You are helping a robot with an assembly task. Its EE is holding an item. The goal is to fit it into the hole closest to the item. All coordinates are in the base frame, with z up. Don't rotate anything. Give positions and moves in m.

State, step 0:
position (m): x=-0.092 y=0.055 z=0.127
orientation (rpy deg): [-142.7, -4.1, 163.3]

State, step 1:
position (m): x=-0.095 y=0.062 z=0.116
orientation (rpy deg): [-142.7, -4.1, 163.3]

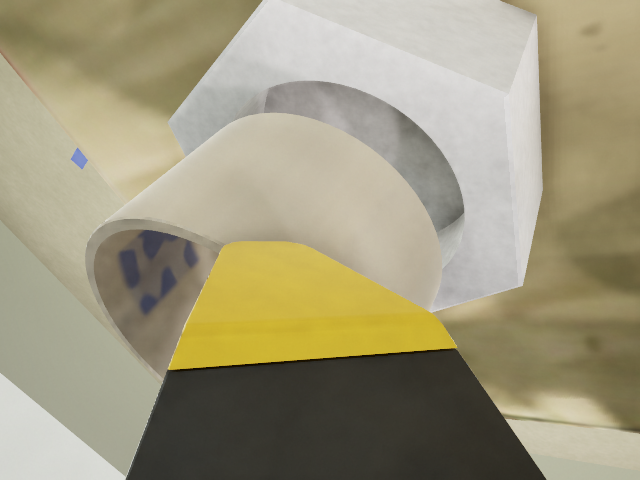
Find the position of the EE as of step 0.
x=-0.092 y=0.055 z=0.127

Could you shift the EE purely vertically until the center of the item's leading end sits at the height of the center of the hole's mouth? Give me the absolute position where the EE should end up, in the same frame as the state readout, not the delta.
x=-0.095 y=0.062 z=0.097
